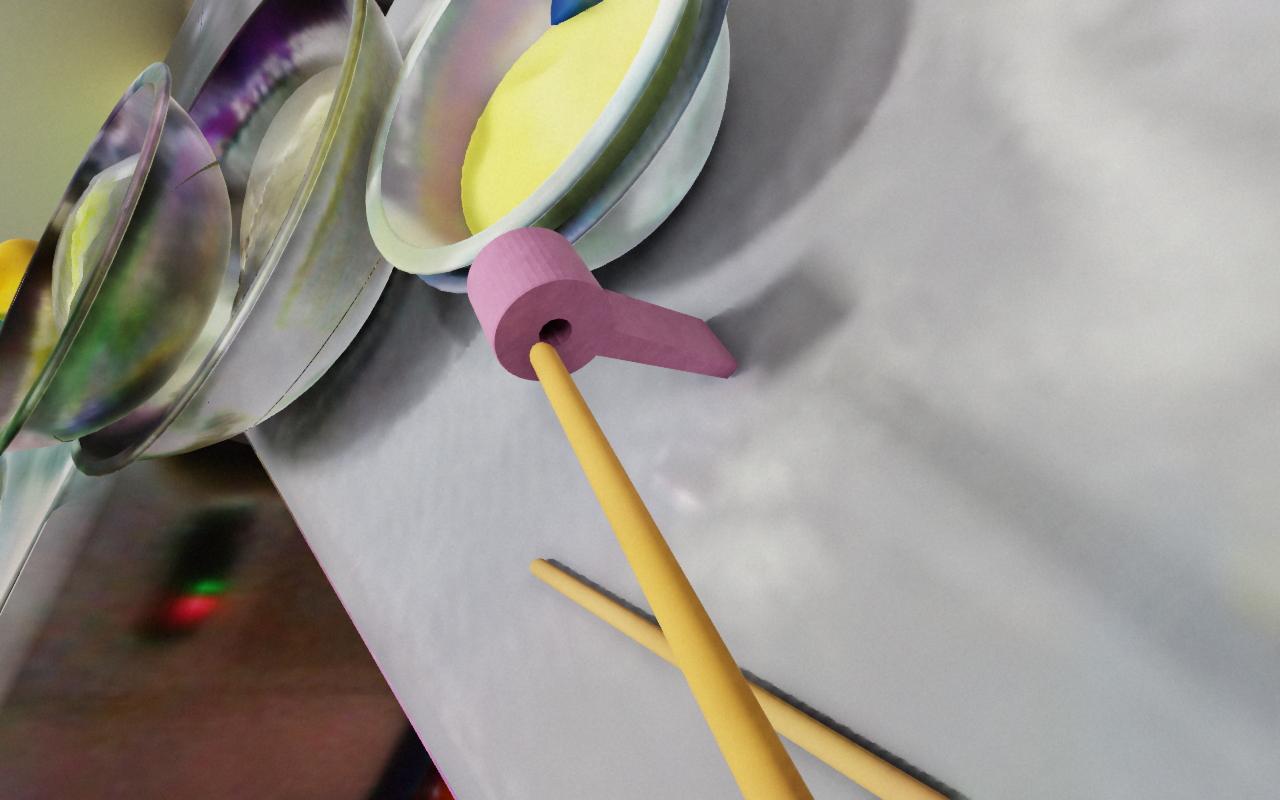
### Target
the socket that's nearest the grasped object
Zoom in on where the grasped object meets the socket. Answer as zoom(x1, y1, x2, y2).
zoom(420, 270, 580, 430)
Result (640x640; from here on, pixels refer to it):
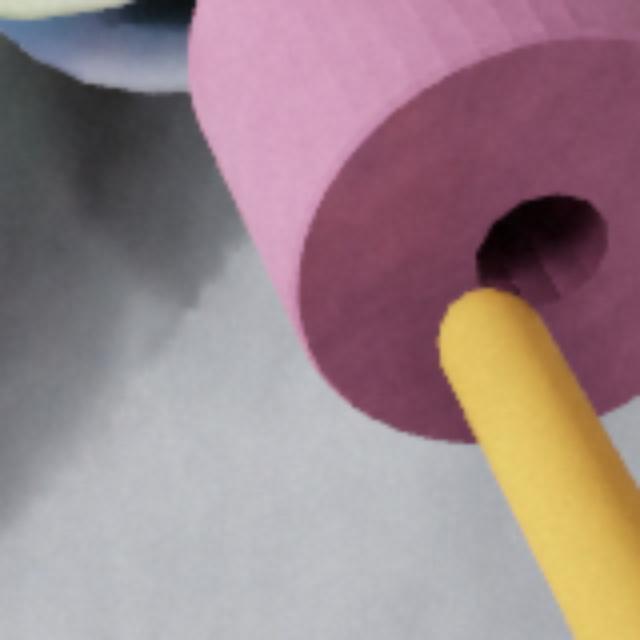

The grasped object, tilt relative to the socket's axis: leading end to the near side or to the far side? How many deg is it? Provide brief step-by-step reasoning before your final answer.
If it were straight, the grasped object would be seen about 43° from end-on
It's seen about 34° from end-on
Its rear end leans 43 - 34 = 9° to the near side, so its leading end points to the far side
So: far side, 9°

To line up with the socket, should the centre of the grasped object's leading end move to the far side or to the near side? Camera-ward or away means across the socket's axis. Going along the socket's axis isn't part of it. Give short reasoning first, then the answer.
Leading end at [483, 326], socket at [542, 251]
Gap along the axis ≈ 8.4 mm
Pushed straight in, it lands at [439, 244]
Its miss has a component of 55.4 px to the near side
Scale that way ≈ 11.9 px/mm
Offset = 55.4 / 11.9 = 4.7 mm
So: far side

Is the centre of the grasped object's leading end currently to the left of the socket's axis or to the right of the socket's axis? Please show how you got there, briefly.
Leading end at [483, 326], socket at [542, 251]
Gap along the axis ≈ 8.4 mm
Pushed straight in, it lands at [439, 244]
Its miss has a component of 86.8 px left
Scale that way ≈ 15.85 px/mm
Offset = 86.8 / 15.85 = 5.5 mm
So: left

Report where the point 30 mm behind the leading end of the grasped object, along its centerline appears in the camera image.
[635, 612]

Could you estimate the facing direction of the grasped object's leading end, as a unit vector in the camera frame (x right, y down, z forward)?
[-0.38, -0.55, 0.74]

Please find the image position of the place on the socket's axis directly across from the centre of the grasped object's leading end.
[588, 331]

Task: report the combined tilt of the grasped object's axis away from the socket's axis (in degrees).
9°
